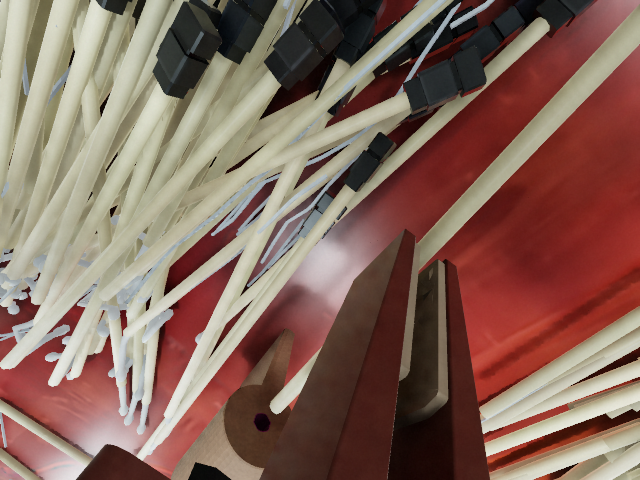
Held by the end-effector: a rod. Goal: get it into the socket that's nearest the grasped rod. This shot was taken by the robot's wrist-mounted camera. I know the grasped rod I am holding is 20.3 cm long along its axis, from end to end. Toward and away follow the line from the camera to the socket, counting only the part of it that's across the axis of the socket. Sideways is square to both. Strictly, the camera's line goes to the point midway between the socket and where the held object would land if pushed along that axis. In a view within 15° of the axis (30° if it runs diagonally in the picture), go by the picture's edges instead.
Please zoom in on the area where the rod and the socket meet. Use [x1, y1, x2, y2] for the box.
[230, 360, 330, 460]
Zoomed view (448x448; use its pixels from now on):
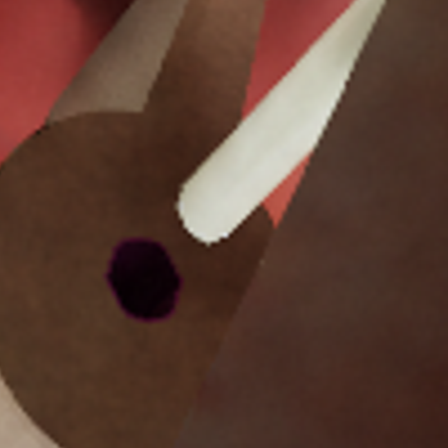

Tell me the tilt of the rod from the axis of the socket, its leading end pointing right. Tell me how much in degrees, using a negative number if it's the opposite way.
-1

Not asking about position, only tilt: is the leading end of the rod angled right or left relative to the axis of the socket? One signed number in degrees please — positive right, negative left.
-1

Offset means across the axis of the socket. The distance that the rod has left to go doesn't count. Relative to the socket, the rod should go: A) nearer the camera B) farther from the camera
A
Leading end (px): [205, 210]
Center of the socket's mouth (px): [144, 279]
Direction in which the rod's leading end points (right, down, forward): [-0.56, 0.74, 0.38]
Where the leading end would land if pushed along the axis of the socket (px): [164, 255]
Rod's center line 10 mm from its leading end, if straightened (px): [269, 139]
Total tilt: 1°
